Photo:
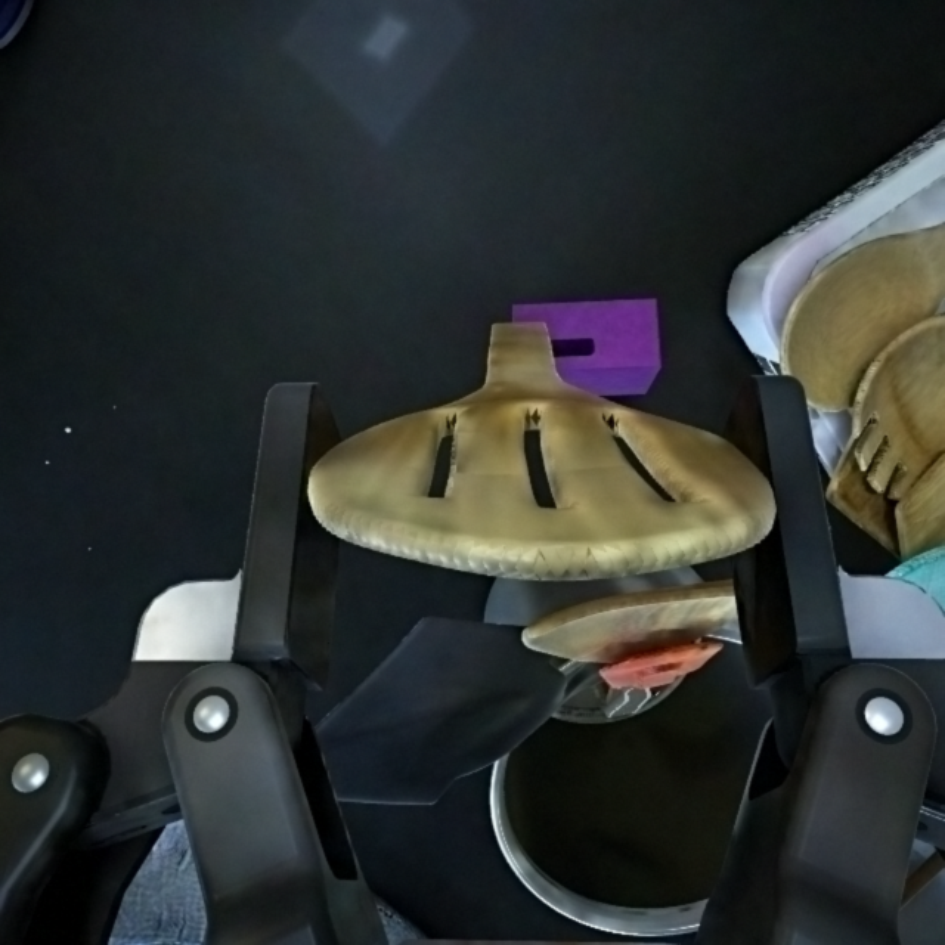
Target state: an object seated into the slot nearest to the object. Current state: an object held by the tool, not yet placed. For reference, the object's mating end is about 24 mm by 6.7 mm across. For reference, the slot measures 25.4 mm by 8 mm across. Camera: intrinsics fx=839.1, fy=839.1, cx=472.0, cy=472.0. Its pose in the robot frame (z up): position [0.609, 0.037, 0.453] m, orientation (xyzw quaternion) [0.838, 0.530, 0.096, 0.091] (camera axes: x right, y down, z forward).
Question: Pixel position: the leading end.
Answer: [518, 329]

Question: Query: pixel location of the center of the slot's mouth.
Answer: [566, 347]

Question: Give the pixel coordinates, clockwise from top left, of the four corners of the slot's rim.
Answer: [537, 340], [594, 338], [595, 355], [537, 357]

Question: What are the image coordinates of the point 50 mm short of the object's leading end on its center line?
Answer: [521, 337]

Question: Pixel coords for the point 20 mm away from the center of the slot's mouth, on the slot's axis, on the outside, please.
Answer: [569, 332]

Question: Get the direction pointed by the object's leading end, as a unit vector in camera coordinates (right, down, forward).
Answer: [0.03, -0.23, 0.97]

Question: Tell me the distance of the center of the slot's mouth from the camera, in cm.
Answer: 38.1 cm

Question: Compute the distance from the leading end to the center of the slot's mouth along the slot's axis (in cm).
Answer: 0.3 cm

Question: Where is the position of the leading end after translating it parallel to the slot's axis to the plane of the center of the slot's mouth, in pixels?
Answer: [518, 331]

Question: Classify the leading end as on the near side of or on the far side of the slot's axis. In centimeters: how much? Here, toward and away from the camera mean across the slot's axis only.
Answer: Far side, 0.5 cm

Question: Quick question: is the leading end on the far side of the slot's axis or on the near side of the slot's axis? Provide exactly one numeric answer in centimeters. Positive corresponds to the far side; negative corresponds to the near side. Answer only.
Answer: 0.5

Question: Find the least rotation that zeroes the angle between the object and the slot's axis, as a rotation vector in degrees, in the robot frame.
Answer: [-9, -22, -2]

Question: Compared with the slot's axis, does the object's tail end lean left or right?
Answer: Right

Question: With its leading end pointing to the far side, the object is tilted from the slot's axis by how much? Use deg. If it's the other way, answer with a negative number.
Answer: 23.6

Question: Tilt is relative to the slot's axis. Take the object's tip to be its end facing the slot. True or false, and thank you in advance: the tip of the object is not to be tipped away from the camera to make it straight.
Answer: True

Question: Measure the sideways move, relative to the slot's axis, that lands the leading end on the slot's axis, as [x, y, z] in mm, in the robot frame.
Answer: [14.8, 16.0, 5.6]

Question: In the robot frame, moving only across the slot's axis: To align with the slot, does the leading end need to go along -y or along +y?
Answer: +y

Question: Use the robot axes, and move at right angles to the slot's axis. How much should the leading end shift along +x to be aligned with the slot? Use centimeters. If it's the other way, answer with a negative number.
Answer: 1.5
